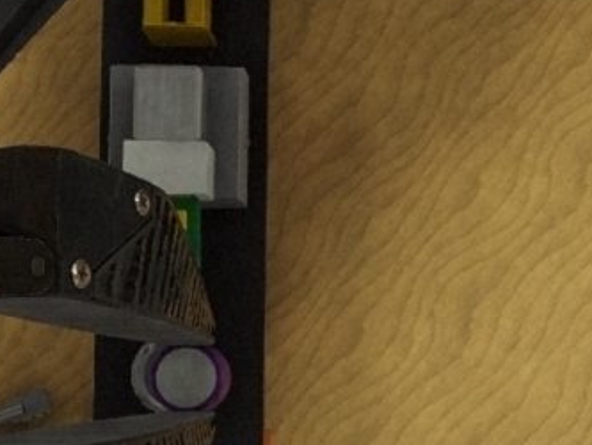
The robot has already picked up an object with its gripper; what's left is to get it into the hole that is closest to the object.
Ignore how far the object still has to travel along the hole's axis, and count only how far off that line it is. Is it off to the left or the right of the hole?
right
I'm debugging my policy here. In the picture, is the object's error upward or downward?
Downward
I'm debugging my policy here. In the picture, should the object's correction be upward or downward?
Upward
